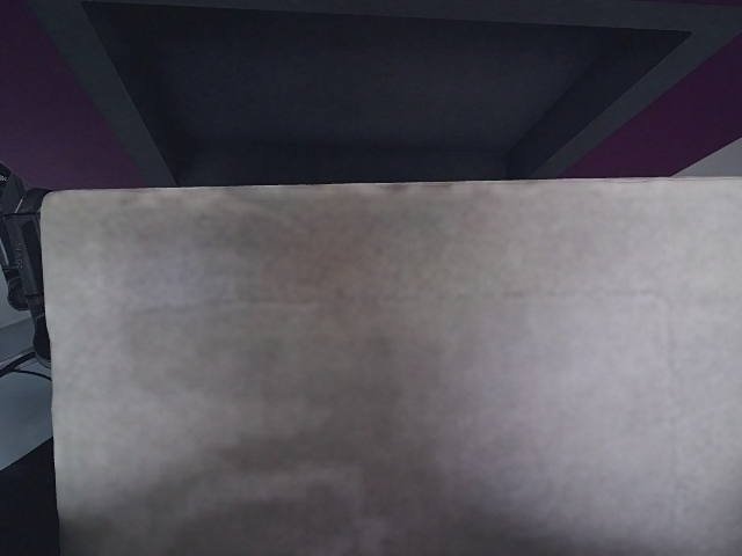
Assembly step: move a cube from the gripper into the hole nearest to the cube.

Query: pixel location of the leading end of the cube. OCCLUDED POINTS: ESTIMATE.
(390, 191)
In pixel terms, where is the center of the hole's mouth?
(367, 130)
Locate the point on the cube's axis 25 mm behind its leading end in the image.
(393, 338)
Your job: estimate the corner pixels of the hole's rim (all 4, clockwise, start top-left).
(79, 0), (694, 31), (509, 193), (178, 187)
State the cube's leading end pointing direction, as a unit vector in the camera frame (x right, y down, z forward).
[-0.02, -0.99, -0.10]
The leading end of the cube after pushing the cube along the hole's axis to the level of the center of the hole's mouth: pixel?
(388, 104)
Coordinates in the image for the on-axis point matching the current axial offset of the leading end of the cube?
(369, 209)
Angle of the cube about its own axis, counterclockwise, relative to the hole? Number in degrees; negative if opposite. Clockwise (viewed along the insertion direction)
7.2
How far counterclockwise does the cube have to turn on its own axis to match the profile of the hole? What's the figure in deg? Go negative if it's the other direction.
-7.2
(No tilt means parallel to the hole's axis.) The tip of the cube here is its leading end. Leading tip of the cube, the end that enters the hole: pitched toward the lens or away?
Toward the lens
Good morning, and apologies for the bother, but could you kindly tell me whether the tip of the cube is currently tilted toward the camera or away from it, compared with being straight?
Toward
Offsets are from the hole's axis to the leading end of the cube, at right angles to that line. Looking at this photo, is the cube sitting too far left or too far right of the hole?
It's sitting too far right.
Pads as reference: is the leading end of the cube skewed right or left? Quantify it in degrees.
1.0 degrees left
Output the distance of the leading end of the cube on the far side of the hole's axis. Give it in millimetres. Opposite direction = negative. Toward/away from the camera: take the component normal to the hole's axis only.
-11.8
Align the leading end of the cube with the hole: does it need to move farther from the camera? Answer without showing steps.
yes
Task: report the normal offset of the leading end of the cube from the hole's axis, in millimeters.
12.4
